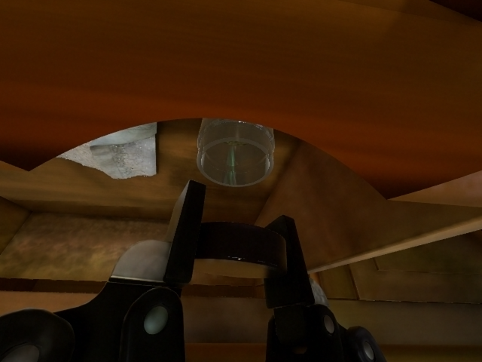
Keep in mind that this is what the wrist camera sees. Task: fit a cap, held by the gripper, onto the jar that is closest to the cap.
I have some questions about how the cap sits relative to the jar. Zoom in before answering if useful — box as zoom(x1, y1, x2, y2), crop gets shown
zoom(110, 80, 310, 280)
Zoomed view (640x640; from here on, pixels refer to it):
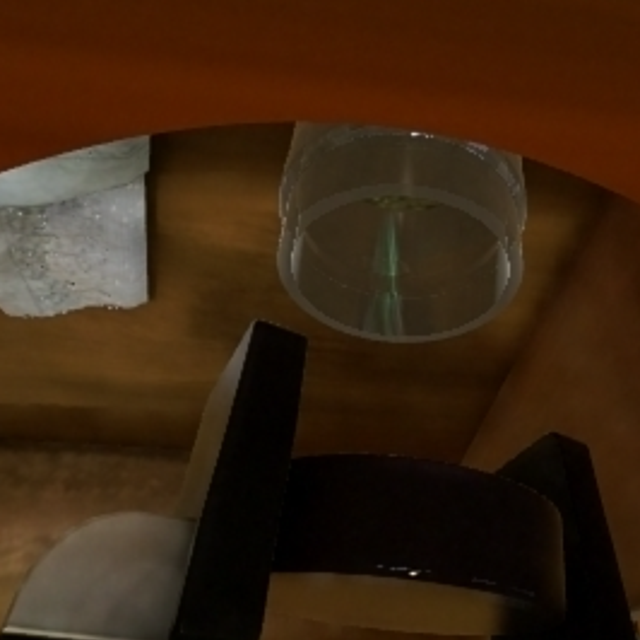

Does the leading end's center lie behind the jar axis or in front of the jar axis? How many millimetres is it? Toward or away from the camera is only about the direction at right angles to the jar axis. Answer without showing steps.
11 mm behind

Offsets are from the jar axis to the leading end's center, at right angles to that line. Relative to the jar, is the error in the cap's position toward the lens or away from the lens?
Away from the lens

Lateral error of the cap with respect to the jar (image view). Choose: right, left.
Right

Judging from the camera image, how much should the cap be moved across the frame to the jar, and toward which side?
1 mm toward the left
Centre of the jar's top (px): [400, 278]
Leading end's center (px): [399, 514]
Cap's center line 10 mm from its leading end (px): [391, 592]
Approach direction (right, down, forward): [0.02, -0.82, 0.57]
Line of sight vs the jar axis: 51°
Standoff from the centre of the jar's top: 34 mm
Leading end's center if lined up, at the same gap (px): [389, 488]
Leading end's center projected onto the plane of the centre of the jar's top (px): [407, 318]
